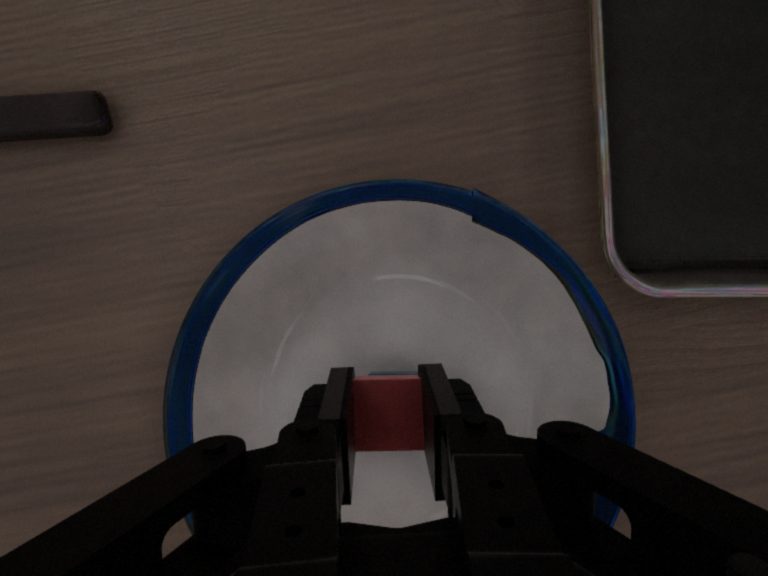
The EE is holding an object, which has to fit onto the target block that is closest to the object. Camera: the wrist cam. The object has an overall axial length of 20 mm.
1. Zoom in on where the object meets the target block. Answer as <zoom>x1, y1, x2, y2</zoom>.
<zoom>280, 340, 450, 510</zoom>
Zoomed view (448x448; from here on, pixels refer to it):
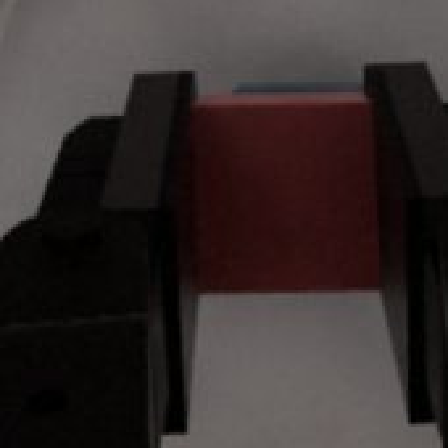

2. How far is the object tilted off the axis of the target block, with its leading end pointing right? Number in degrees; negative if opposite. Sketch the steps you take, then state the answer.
Leading end at [283, 174]
20 mm back along its center line: [284, 197]
If it were straight, that would be at [282, 197]
The difference has a component of 2.3 px right
At about 9.34 px/mm, that's 2.3 / 9.34 = 0.2 mm
Its tail end leans asin(0.2 / 20) = 1° that way, so its leading end points left
Answer: -1

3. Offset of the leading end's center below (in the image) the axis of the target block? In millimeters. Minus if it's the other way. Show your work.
Leading end at [283, 174], target block at [313, 173]
Gap along the axis ≈ 1.8 mm
Pushed straight on, it lands at [283, 172]
Its miss has a component of 0.6 px up in the image
Scale that way ≈ 8.28 px/mm
Offset = 0.6 / 8.28 = 0.1 mm
Answer: -0.1

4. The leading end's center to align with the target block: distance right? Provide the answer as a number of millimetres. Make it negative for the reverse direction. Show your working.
Leading end at [283, 174], target block at [313, 173]
Gap along the axis ≈ 1.8 mm
Pushed straight on, it lands at [283, 172]
Its miss has a component of 29.9 px left
Scale that way ≈ 8.13 px/mm
Offset = 29.9 / 8.13 = 3.7 mm
Answer: 3.7

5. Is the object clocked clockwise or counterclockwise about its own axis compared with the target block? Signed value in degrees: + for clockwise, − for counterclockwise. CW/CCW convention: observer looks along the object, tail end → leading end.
-1

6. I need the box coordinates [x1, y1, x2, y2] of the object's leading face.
[199, 90, 369, 259]

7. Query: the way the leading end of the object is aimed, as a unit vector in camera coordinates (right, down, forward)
[0.00, 0.11, 0.99]

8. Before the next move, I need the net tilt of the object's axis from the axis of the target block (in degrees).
1°

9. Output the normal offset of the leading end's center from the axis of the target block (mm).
3.7 mm
